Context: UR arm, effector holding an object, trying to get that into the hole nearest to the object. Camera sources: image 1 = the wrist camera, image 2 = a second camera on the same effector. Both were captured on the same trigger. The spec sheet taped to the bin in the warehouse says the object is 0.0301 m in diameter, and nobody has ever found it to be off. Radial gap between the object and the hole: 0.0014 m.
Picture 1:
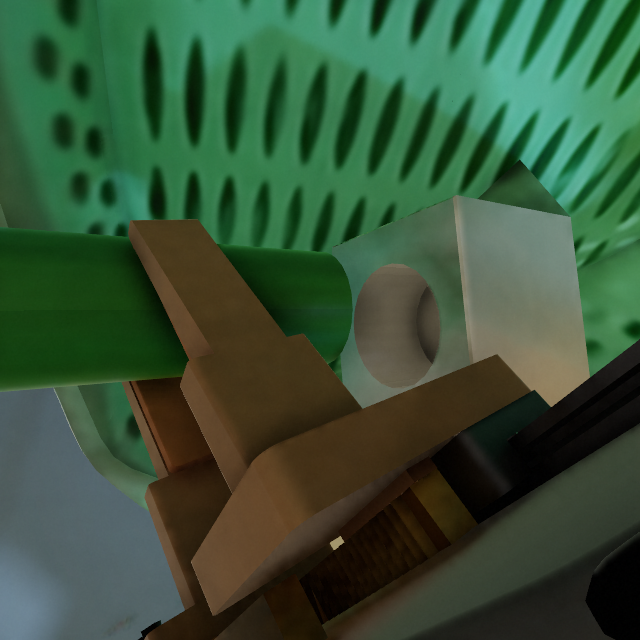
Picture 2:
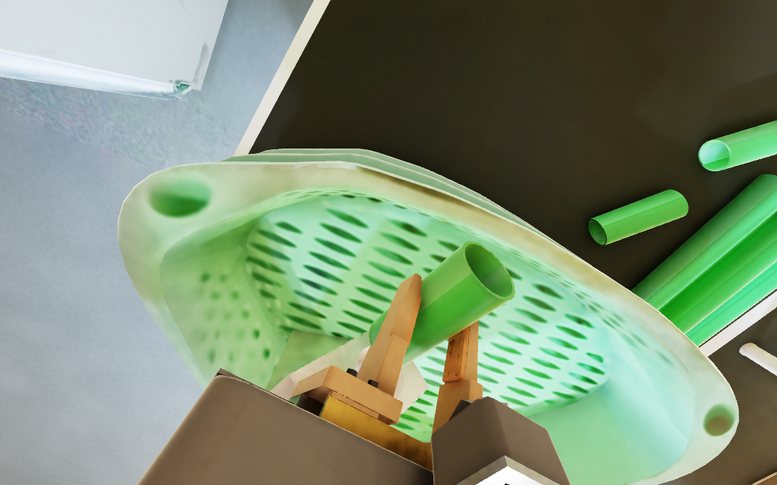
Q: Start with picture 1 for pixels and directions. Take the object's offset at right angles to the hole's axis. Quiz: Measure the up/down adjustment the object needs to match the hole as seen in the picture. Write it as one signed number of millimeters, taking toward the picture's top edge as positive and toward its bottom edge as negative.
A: -5.3 mm
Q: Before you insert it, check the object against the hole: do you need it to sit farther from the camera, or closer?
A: Closer
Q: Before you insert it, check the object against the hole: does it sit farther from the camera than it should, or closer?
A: Farther
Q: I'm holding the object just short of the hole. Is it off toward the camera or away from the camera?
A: It's off away from the camera.
